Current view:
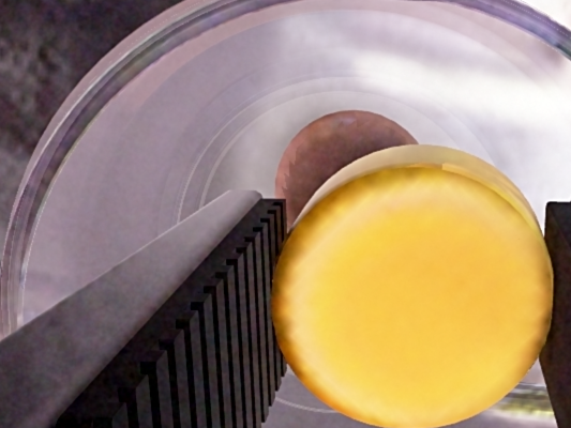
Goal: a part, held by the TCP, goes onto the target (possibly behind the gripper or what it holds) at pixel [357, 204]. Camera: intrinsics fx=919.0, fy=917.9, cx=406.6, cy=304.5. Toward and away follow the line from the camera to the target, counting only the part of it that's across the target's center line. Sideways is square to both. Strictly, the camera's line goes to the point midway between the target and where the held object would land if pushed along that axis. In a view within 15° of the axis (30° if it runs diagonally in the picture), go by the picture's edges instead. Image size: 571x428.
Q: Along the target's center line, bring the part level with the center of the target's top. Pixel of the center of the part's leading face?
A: (393, 222)

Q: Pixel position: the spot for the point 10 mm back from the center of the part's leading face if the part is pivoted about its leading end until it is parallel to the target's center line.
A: (427, 296)

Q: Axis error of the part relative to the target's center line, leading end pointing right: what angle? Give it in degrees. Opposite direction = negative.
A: +8

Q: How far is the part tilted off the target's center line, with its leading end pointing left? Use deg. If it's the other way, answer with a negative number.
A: -8

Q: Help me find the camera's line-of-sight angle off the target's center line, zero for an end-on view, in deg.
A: 14°

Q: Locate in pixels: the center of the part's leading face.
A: (414, 269)

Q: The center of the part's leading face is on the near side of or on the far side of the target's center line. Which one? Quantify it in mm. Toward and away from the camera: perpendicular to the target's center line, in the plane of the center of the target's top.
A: Far side, 4.6 mm

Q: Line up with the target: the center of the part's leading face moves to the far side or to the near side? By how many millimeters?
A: Near side, 4.6 mm

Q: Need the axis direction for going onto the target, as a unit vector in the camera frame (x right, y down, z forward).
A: [-0.13, -0.34, 0.93]

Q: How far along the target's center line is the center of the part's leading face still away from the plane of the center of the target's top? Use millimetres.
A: Can't tell exactly from nearly end-on: probably 20 to 34 mm. A side view would settle it.

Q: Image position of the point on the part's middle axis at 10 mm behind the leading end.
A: (414, 296)

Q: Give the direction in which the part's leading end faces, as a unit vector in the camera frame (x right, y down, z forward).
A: [0.01, -0.34, 0.94]
